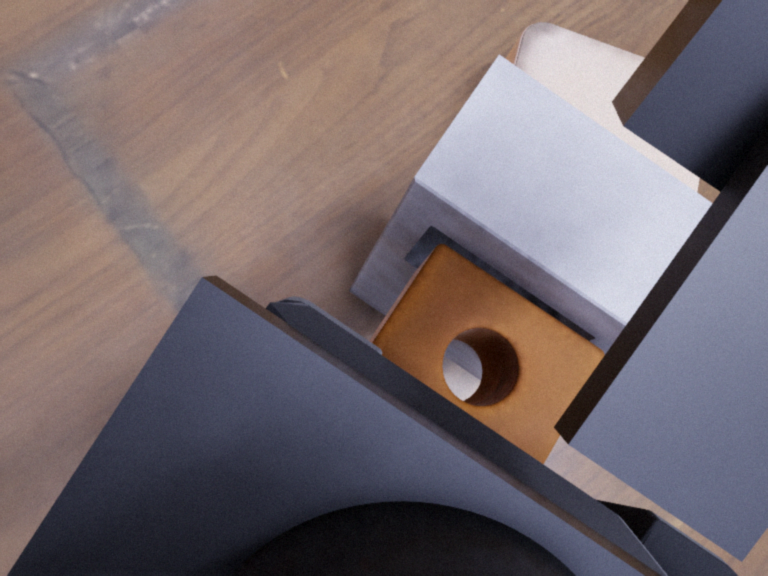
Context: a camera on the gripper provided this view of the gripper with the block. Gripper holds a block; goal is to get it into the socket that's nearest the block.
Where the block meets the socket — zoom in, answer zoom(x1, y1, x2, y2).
zoom(318, 80, 768, 530)
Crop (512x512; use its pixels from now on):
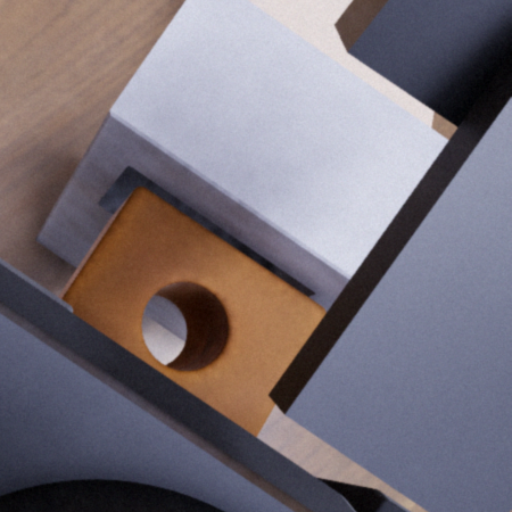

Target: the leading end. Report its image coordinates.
(211, 257)

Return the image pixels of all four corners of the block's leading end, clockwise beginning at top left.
(139, 182), (330, 310), (269, 318), (113, 213)

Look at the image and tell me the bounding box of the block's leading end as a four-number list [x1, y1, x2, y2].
[113, 182, 330, 318]

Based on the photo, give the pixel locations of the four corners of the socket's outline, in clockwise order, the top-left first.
(128, 164), (317, 294), (251, 309), (96, 203)

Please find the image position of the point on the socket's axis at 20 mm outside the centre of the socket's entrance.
(158, 307)

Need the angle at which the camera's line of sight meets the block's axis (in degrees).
74°

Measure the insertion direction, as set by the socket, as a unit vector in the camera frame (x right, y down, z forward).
[0.54, -0.80, 0.25]

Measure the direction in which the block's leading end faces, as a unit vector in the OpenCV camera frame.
[0.55, -0.81, 0.19]

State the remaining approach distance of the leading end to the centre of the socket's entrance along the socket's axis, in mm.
2 mm

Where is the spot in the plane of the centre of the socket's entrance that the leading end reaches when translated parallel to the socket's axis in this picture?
(214, 251)

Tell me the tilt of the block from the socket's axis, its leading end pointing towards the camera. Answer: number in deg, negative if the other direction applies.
3

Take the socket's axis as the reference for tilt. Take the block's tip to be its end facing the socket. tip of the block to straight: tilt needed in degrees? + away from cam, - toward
+3°

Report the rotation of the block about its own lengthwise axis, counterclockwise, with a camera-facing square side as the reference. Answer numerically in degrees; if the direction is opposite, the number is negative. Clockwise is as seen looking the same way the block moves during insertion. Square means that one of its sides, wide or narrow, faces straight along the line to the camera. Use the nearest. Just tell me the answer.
-10

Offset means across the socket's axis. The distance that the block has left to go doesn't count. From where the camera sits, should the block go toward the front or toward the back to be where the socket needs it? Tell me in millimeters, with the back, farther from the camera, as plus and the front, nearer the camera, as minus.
+2 mm

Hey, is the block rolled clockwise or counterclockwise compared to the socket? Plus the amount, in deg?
counterclockwise, 2°

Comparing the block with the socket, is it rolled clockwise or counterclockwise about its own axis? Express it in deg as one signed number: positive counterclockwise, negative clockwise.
2
